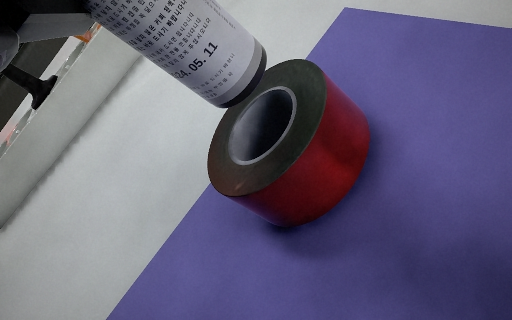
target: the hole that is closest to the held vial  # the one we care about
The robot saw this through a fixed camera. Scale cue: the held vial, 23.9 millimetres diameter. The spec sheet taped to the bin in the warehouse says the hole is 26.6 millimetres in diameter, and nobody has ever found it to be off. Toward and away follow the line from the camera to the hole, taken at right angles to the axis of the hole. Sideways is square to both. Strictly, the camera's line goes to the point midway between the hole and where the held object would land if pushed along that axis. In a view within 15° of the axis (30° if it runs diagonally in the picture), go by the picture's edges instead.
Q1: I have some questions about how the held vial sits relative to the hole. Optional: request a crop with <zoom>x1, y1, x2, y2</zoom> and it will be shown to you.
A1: <zoom>130, 0, 380, 250</zoom>
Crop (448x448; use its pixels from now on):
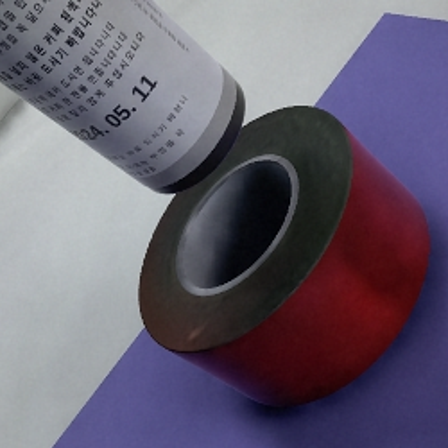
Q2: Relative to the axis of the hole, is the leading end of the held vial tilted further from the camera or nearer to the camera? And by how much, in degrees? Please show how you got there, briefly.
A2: Leading end at [196, 139]
30 mm back along its center line: [62, 27]
If it were straight, that would be at [59, 22]
The difference has a component of 4.7 px nearer to the camera
At about 1.69 px/mm, that's 4.7 / 1.69 = 2.8 mm
Its rear end leans asin(2.8 / 30) = 5° that way, so its leading end points further from the camera
=> further, 5°
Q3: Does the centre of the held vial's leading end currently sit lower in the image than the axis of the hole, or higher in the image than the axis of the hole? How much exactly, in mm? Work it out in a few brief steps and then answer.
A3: Leading end at [196, 139], hole at [233, 223]
Gap along the axis ≈ 14.6 mm
Pushed straight in, it lands at [252, 185]
Its miss has a component of 40.9 px toward the top of the picture
Scale that way ≈ 5.49 px/mm
Offset = 40.9 / 5.49 = 7.4 mm
=> higher, 7.4 mm
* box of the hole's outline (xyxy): [180, 161, 290, 287]
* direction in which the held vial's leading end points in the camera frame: [0.64, 0.43, 0.64]
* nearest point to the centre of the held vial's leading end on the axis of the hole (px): [176, 178]
